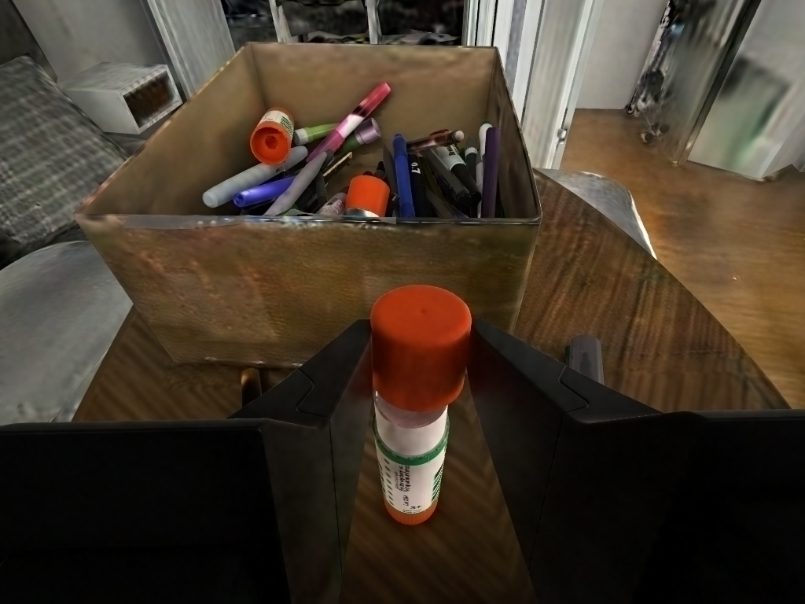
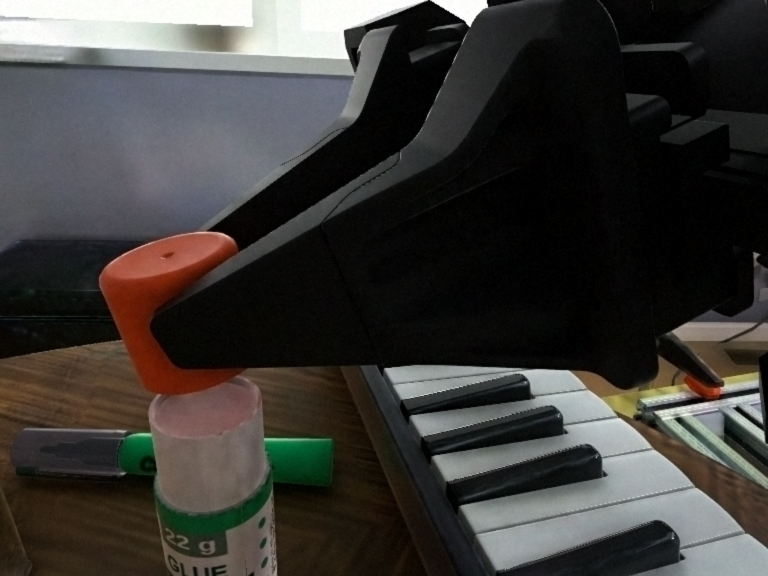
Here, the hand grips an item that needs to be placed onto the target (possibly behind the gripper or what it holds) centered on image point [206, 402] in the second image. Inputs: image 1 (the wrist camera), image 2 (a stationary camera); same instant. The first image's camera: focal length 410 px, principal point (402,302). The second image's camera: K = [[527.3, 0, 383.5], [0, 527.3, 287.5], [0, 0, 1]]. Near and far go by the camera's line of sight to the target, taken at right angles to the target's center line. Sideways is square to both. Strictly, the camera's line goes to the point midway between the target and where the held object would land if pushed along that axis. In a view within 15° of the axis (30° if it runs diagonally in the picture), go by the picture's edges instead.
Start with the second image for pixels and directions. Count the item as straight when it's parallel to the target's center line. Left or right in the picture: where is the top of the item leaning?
Left

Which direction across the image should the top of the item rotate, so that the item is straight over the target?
Right

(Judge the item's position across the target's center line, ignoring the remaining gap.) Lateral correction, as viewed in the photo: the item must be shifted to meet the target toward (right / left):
Left

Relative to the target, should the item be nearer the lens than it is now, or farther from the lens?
Nearer

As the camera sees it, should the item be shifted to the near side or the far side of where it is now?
the near side

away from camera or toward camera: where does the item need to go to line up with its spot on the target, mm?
toward camera, 1.9 mm
